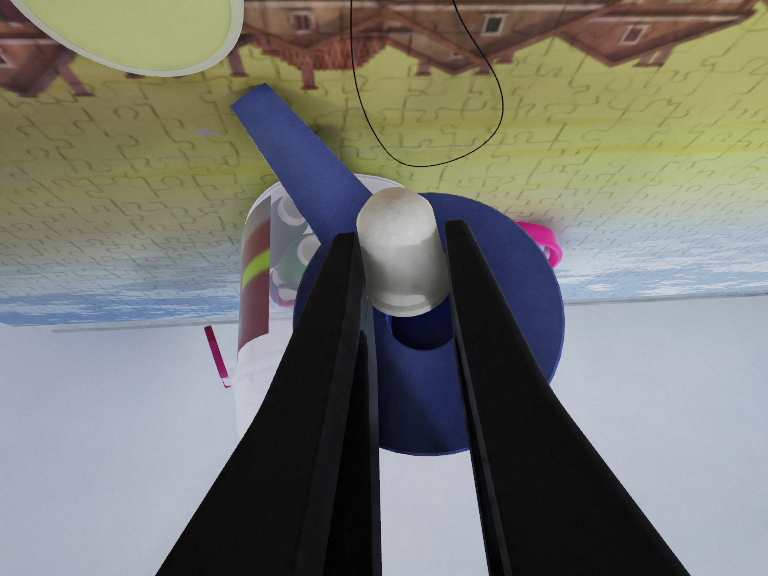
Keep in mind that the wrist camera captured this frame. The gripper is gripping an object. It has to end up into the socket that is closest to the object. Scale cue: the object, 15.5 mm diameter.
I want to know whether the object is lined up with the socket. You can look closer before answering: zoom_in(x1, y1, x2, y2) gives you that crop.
zoom_in(270, 140, 520, 390)
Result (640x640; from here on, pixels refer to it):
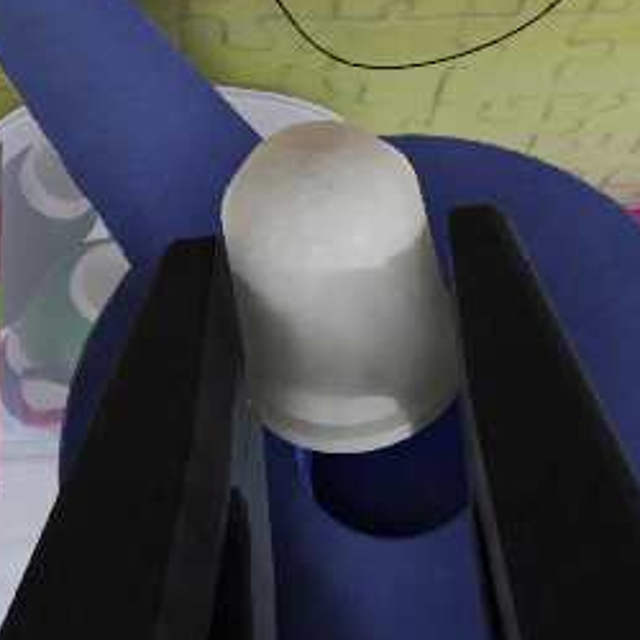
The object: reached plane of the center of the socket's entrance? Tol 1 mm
No
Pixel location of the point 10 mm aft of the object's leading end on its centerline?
(330, 258)
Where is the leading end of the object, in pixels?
(352, 357)
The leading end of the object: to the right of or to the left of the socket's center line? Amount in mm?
1.6 mm left
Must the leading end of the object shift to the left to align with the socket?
No
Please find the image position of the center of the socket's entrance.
(393, 441)
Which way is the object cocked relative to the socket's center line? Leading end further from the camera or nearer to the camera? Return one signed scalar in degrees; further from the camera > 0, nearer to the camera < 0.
-19
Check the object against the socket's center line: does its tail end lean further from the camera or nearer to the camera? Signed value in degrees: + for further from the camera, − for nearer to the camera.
+19
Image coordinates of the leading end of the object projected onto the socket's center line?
(375, 352)
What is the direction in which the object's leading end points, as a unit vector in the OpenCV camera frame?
[0.18, 0.60, 0.78]
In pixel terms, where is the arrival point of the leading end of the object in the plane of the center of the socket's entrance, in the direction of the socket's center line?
(375, 445)
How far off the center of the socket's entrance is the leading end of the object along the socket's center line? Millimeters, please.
23.4 mm
